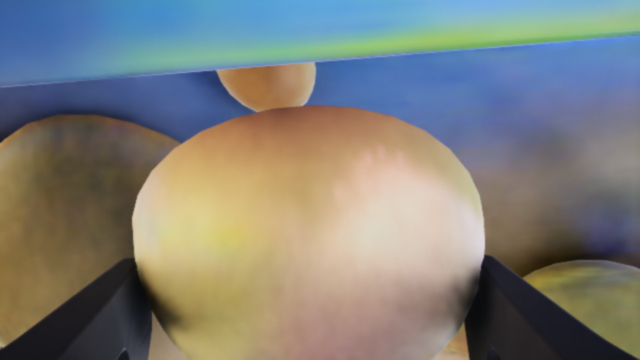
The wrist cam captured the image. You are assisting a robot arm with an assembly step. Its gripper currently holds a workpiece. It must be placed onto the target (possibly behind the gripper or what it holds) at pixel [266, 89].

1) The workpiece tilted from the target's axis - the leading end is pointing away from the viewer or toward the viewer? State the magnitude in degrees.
Toward, 1°
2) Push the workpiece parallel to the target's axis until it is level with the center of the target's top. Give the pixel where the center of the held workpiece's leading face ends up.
(295, 119)
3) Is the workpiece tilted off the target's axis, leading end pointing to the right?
Yes
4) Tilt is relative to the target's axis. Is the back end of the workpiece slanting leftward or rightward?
It slants leftward.
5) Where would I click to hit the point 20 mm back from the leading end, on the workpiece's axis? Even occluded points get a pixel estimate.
(313, 345)
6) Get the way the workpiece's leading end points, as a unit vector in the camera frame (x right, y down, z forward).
[-0.02, -0.71, 0.70]
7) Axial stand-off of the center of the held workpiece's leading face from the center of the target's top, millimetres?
30.2 mm
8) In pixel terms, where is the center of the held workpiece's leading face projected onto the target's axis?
(276, 207)
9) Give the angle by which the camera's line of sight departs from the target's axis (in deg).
37°
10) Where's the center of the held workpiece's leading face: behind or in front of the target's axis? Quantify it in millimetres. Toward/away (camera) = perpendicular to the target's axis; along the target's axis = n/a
Behind, 7.8 mm
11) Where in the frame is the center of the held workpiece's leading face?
(310, 237)
